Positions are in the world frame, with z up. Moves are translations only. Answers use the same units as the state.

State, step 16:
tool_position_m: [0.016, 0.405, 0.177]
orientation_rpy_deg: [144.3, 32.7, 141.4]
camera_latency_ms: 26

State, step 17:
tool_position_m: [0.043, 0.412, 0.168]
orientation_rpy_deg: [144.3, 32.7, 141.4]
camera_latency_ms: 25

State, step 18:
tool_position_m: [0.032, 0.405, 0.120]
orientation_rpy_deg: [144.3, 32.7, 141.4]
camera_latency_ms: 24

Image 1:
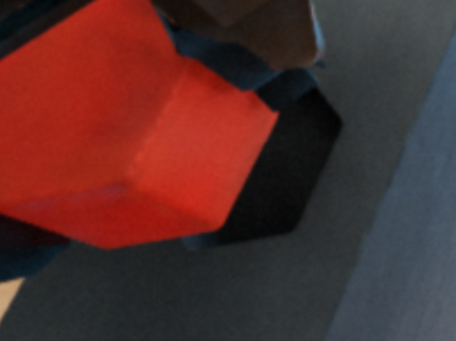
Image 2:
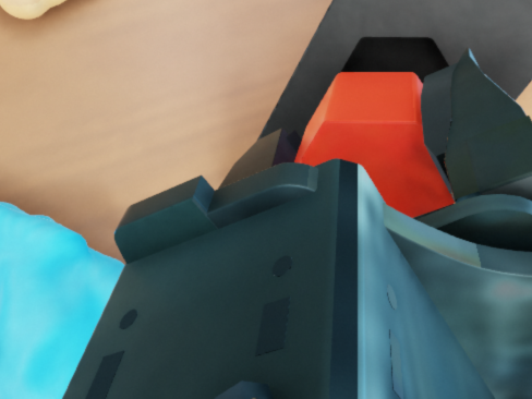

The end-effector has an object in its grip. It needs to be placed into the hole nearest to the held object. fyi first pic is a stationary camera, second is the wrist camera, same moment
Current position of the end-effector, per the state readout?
[0.032, 0.405, 0.120]
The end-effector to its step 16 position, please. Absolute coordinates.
[0.016, 0.405, 0.177]
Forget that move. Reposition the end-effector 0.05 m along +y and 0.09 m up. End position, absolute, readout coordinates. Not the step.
[0.032, 0.455, 0.210]
